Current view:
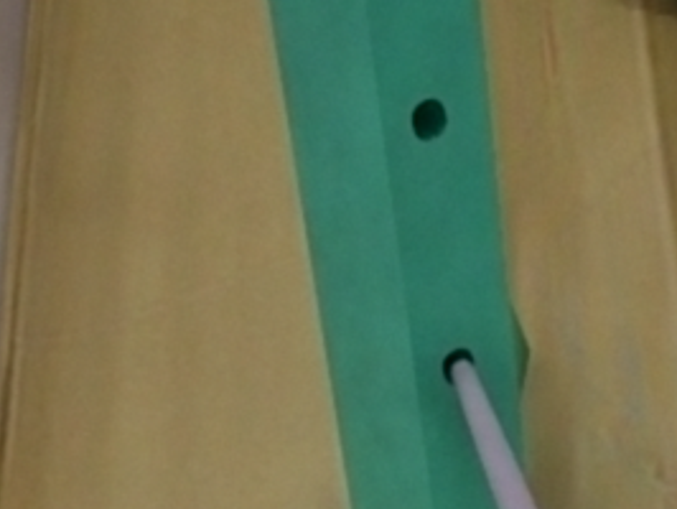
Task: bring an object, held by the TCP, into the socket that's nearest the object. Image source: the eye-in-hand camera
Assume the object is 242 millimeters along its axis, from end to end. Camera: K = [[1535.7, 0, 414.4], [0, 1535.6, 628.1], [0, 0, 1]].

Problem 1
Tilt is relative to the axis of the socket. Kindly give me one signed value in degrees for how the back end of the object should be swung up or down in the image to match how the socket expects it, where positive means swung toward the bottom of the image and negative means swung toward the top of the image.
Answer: -17°
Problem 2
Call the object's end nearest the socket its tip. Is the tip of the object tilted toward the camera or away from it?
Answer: away
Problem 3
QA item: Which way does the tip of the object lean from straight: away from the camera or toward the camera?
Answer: The tip leans 14° away from the camera.
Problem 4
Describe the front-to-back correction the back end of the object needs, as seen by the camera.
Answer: Leaning away from the camera
